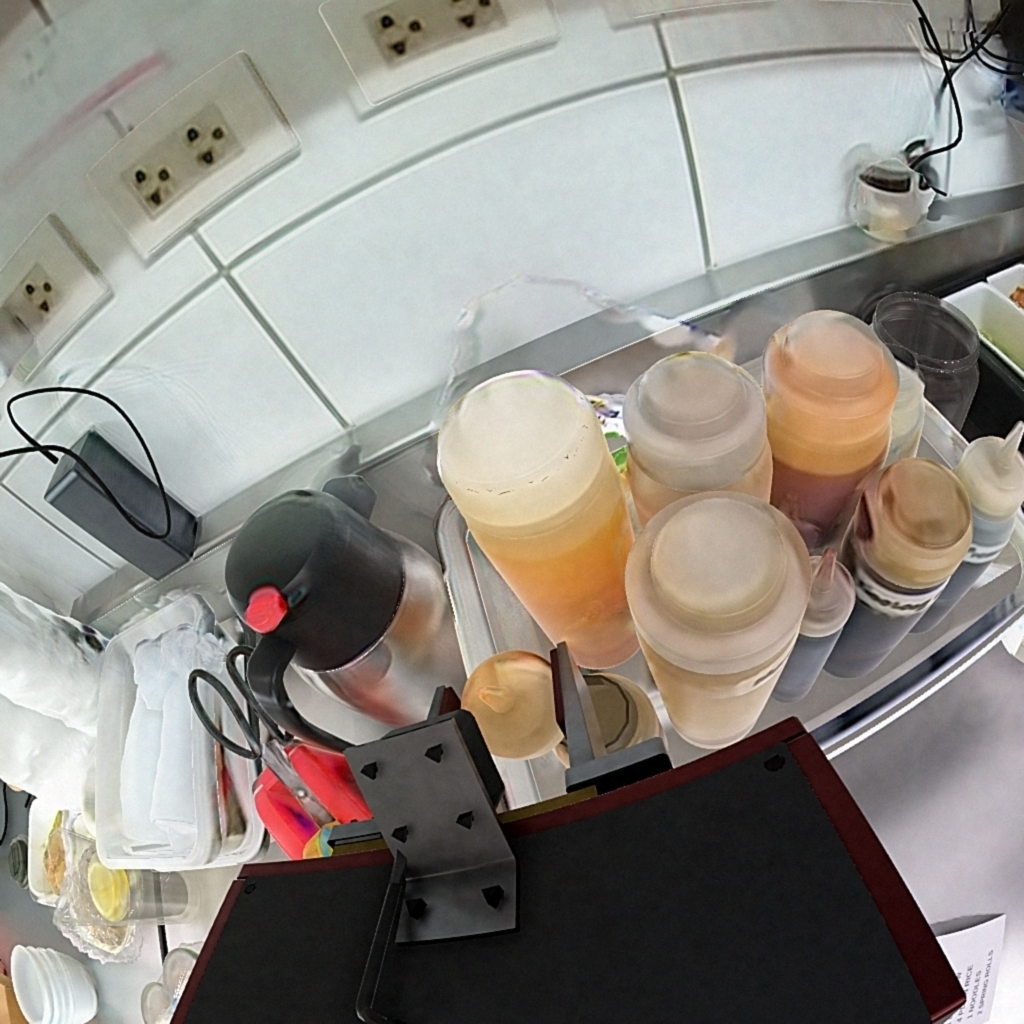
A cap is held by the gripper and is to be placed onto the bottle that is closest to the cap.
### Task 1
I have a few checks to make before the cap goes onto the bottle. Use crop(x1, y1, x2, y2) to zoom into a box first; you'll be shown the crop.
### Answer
crop(360, 550, 680, 870)
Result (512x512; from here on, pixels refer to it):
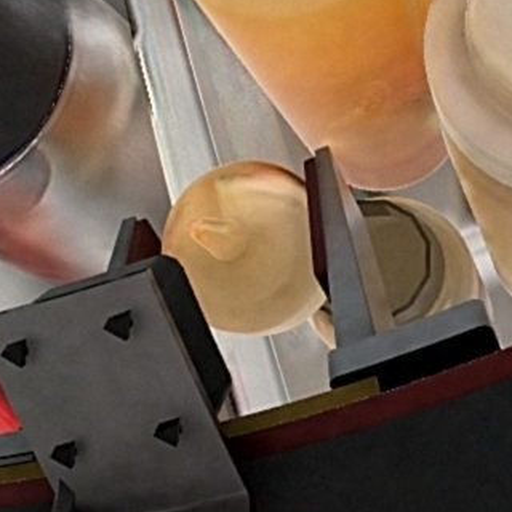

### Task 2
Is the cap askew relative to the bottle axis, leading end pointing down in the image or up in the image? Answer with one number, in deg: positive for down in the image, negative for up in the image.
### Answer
-6

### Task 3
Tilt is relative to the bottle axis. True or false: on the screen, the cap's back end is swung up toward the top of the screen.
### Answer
False

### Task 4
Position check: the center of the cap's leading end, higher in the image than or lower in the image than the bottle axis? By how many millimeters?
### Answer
2 mm lower

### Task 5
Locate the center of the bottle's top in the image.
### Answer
[365, 261]

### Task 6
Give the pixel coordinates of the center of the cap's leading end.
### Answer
[260, 252]

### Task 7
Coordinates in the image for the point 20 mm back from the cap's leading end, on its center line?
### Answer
[231, 241]

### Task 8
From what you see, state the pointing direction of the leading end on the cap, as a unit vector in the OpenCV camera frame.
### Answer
[0.34, 0.46, 0.82]

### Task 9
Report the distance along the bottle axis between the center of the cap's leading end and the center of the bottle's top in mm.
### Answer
28 mm

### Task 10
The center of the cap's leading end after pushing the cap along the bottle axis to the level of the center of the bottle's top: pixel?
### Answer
[293, 274]

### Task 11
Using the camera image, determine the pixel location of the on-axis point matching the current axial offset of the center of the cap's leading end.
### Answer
[341, 237]
